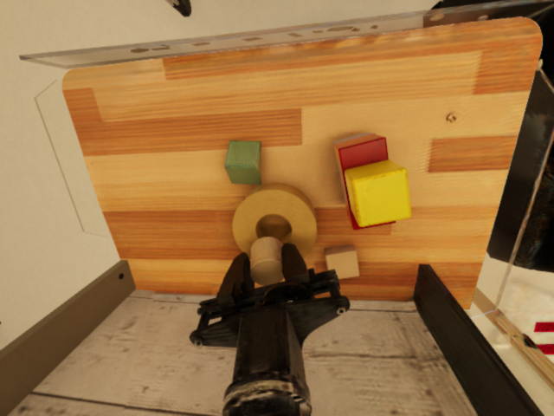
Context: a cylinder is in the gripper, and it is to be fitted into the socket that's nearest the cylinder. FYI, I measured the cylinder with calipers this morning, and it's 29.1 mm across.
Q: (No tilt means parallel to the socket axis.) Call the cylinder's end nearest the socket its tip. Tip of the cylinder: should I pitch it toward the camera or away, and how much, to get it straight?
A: Away, 8.2°
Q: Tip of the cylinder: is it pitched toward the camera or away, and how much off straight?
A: Toward, 8.2°
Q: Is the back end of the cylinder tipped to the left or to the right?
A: right
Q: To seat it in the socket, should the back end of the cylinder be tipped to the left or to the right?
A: left
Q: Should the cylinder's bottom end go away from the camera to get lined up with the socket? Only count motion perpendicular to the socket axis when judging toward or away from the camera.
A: no
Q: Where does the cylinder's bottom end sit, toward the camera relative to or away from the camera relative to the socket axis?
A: away
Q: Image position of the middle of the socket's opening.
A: (273, 230)
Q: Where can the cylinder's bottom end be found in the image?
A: (267, 249)
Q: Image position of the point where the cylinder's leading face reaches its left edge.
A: (251, 246)
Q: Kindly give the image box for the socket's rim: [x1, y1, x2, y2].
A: [255, 213, 292, 247]
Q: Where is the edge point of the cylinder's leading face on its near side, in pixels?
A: (271, 236)
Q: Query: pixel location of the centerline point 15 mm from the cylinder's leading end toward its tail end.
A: (267, 261)
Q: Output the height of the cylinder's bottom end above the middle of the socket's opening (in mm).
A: 8.4
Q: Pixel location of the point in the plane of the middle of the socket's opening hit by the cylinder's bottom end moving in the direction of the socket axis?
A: (268, 244)
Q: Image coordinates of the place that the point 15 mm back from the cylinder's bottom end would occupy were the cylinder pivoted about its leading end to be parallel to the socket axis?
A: (264, 258)
